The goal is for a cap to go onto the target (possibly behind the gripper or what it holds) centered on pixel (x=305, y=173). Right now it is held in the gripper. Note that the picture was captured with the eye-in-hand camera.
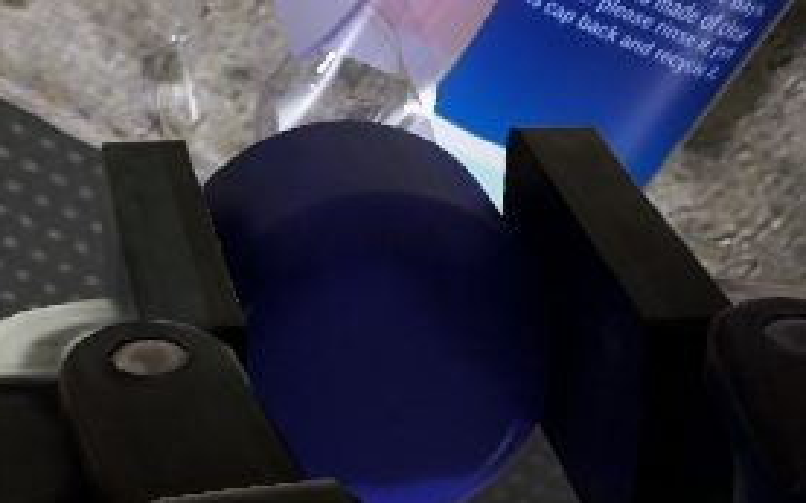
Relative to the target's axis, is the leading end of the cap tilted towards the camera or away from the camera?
away

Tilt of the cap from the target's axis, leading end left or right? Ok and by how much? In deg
left, 4°

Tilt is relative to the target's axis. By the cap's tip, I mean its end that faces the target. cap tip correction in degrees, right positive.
4

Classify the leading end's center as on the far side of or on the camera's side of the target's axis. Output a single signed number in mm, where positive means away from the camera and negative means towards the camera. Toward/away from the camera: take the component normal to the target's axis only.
2.6

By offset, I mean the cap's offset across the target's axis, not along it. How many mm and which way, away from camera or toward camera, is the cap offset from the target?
2.6 mm away from the camera.

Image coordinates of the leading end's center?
[334, 279]

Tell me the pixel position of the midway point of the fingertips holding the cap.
[340, 231]

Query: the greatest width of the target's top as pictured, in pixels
264 px

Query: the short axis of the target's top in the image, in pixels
211 px

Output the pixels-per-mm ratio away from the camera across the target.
8.4

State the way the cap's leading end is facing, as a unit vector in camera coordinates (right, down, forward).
[-0.02, -0.32, 0.95]

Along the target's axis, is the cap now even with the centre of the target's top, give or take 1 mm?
no

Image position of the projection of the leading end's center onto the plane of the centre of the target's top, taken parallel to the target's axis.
[308, 194]
